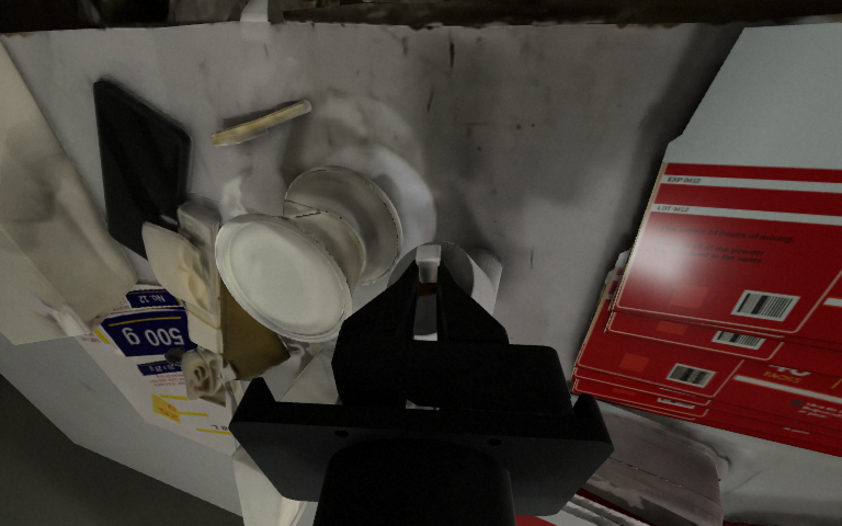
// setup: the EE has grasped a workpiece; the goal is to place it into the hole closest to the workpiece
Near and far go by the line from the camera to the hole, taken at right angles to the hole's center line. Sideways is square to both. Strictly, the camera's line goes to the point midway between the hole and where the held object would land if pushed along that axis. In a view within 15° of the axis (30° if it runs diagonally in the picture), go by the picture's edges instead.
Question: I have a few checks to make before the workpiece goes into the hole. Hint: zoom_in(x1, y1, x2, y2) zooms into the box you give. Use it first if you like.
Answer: zoom_in(370, 230, 480, 340)
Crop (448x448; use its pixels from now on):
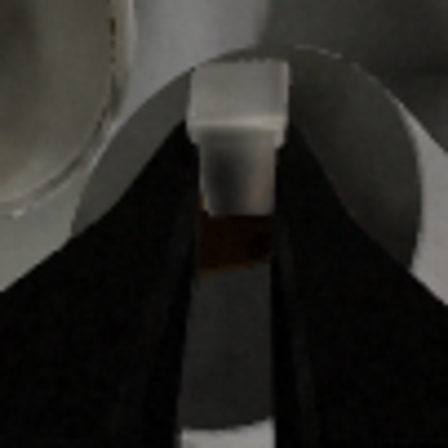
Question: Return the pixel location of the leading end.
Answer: (240, 189)
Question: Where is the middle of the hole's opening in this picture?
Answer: (231, 228)
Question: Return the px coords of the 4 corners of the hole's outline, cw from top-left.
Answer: (194, 199), (272, 183), (271, 258), (191, 272)
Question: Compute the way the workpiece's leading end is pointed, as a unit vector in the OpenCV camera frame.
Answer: [0.04, 0.49, 0.87]
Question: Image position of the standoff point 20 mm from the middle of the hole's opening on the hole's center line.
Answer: (159, 175)
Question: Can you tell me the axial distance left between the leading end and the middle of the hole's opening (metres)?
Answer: 0.0056 m
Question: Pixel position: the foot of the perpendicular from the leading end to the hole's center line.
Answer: (212, 214)
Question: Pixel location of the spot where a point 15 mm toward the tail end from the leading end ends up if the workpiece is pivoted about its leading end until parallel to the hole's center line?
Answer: (185, 147)
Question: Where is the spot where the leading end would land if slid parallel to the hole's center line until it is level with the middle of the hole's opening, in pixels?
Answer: (258, 203)
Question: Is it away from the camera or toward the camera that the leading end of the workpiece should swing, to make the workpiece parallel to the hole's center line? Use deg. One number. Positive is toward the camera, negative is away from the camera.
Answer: 19
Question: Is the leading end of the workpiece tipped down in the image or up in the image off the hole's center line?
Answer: Down
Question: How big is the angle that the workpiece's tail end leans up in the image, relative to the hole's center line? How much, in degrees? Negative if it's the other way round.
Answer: 20
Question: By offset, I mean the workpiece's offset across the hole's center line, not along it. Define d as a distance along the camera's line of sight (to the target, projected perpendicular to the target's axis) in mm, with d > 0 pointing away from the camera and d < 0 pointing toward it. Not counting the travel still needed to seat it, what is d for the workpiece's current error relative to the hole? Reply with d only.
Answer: -1.3
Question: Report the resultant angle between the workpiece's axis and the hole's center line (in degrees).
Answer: 27 deg
